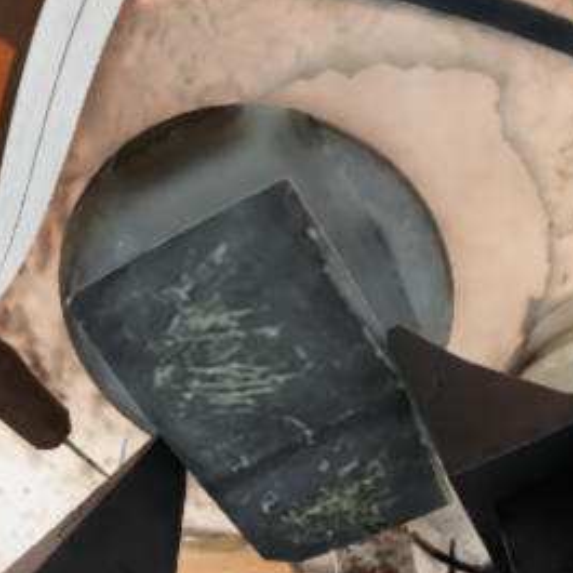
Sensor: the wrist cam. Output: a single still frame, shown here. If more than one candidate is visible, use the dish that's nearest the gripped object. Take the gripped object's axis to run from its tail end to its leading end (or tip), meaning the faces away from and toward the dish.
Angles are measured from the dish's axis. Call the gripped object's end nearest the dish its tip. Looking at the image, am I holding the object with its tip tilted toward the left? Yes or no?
No
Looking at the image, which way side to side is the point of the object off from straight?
Right
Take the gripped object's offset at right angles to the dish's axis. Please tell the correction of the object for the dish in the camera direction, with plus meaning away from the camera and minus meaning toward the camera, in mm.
-5 mm
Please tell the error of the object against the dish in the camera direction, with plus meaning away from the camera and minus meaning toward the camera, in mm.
+5 mm
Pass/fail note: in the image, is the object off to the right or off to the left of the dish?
Off to the right
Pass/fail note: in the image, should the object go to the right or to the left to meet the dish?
To the left
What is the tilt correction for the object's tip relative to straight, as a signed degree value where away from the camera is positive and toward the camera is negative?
-3°
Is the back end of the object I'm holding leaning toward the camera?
Yes.
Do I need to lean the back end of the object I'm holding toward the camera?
No.
